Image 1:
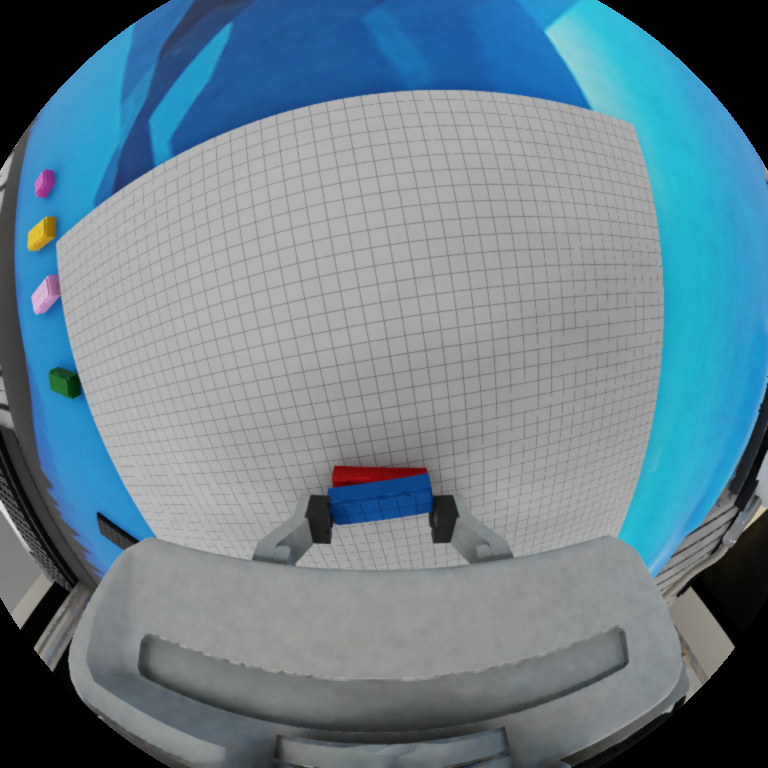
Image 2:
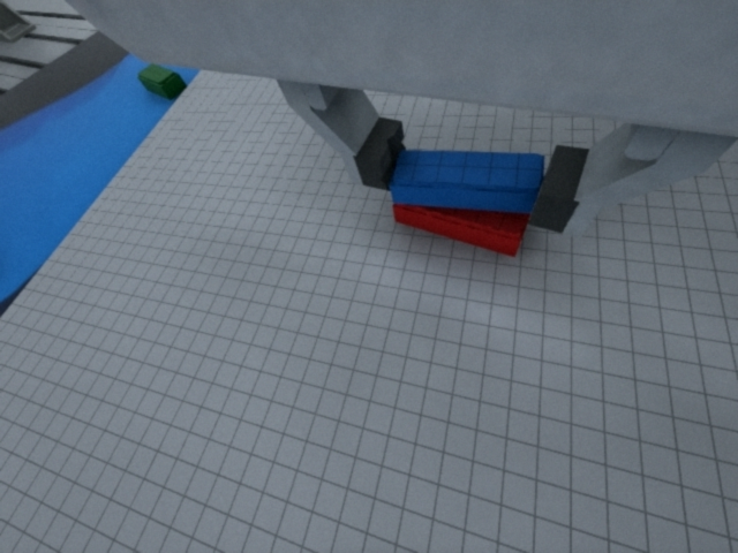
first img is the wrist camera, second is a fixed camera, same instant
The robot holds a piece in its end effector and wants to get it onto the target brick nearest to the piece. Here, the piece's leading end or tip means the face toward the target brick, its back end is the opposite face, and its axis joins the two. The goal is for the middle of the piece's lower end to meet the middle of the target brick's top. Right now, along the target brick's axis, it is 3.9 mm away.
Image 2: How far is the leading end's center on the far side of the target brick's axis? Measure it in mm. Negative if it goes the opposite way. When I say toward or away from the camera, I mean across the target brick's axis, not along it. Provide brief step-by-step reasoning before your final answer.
Image 2: leading end at (462, 189), target brick at (459, 203)
Image 1: leading end at (380, 493), target brick at (380, 493)
Let g be the gap along the axis, d the offset away from image 2's camera, and s the offset to the right in image 2
s ≈ 0.7 mm
In image 2 it looks 4.6 mm out along the axis: 0.65 g + 0.76 d = 4.6
In image 1 it looks 0.2 mm out along the axis: 0.63 g - 0.76 d - 0.18 s = 0.2
Solving: g = 3.8 mm, d = 2.8 mm
Answer: +2.8
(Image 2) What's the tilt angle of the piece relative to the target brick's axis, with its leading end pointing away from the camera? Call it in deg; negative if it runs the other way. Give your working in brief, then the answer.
If it were straight, the piece would be seen about 43° from end-on
It's seen about 39° from end-on
Its back end leans 43 - 39 = 4° nearer to the camera, so its leading end points further from the camera
Answer: +4
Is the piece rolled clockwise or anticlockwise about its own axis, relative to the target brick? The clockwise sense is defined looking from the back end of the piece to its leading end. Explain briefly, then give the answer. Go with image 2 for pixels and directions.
Across its leading end, its midline runs from (397, 186) to (536, 194)
Matched to the target brick, that would run from (401, 174) to (533, 207)
So it's rolled about 13° anticlockwise
Answer: Anticlockwise
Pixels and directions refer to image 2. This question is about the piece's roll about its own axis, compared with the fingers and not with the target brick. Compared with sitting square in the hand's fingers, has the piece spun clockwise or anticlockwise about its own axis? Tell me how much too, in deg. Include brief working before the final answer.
Across its leading end, its midline runs from (397, 186) to (536, 194)
Square in the fingers, that would run from (401, 176) to (534, 205)
So it's rolled about 12° anticlockwise
Answer: Anticlockwise, 12°
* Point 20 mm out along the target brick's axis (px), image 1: (381, 520)
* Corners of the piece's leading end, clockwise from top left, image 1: (327, 488), (428, 472), (431, 496), (336, 510)
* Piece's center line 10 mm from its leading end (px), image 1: (380, 508)
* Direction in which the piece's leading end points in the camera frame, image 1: [-0.03, -0.38, 0.92]
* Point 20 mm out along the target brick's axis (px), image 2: (463, 159)
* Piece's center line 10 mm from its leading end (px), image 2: (464, 170)
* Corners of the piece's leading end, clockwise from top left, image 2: (401, 169), (537, 175), (535, 213), (392, 203)
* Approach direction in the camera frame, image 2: [0.18, 0.48, 0.86]
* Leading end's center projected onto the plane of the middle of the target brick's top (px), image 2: (462, 197)
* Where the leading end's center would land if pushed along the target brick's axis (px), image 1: (380, 488)
